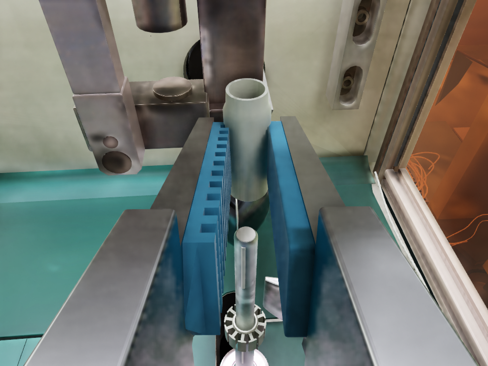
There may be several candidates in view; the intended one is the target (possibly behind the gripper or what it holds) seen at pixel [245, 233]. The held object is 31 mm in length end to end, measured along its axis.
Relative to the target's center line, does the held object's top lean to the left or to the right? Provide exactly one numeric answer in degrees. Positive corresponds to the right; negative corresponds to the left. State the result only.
-1
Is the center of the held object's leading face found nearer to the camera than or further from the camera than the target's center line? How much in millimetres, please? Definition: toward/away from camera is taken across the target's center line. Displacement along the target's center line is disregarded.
2.2 mm further
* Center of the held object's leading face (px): (247, 187)
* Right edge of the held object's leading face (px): (268, 187)
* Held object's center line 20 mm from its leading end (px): (247, 128)
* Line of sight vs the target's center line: 37°
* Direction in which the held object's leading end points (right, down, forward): [0.02, 0.71, 0.71]
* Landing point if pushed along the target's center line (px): (247, 228)
